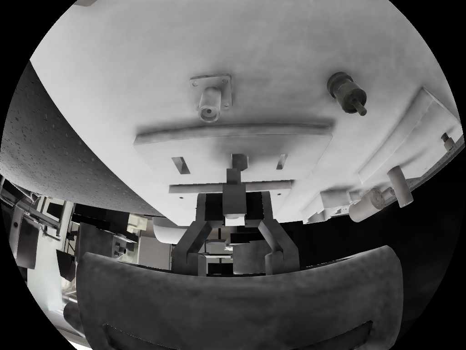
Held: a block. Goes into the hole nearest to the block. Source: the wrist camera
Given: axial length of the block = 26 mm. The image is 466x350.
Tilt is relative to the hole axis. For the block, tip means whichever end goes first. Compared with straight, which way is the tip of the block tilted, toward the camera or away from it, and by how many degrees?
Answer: Toward the camera, 12°
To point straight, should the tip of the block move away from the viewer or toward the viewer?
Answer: away
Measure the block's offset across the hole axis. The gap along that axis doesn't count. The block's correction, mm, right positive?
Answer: 4 mm
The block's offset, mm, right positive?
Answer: -4 mm
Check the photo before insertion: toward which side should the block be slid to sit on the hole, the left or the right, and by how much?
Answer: The right, 4 mm
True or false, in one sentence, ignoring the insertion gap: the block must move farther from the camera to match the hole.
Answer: False, it must not move farther from the camera.
